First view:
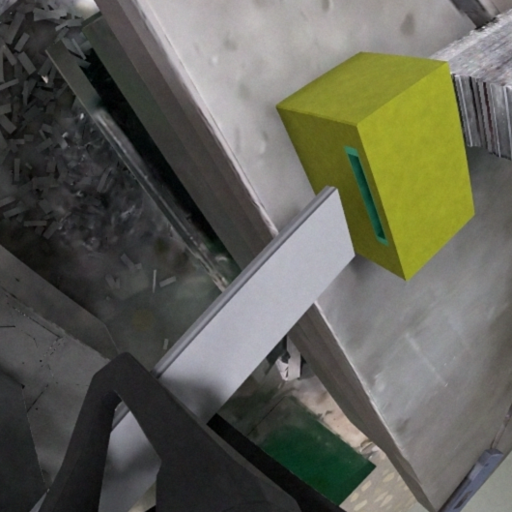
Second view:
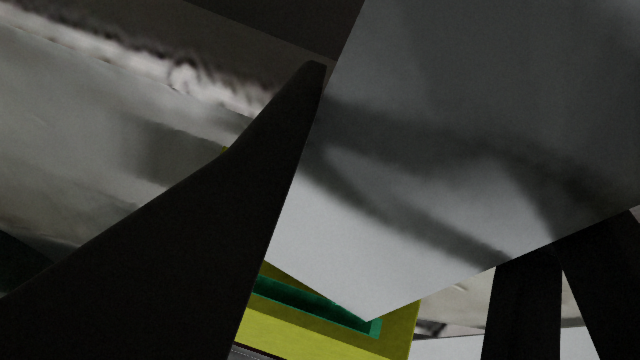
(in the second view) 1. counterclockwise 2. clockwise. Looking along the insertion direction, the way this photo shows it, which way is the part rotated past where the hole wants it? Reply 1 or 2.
2
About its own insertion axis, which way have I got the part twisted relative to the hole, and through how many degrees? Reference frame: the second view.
Clockwise, through 12 degrees.
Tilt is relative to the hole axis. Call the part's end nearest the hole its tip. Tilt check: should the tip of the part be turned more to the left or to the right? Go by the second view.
left
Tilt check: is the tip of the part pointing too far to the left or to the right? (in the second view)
right
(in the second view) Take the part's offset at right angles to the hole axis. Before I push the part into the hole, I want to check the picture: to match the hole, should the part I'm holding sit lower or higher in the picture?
lower
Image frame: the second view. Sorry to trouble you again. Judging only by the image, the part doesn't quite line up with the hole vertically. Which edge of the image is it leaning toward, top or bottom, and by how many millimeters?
Top, 4 mm
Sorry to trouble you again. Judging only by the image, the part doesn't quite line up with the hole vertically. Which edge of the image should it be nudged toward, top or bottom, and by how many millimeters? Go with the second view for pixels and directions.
Bottom, 4 mm
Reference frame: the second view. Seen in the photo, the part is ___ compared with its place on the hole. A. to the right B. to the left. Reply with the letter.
B
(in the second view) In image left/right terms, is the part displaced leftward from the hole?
Yes
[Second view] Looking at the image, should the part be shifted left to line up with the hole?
No
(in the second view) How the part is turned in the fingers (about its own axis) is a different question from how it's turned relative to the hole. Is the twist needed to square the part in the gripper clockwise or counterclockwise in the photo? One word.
counterclockwise
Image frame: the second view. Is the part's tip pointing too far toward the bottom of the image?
No
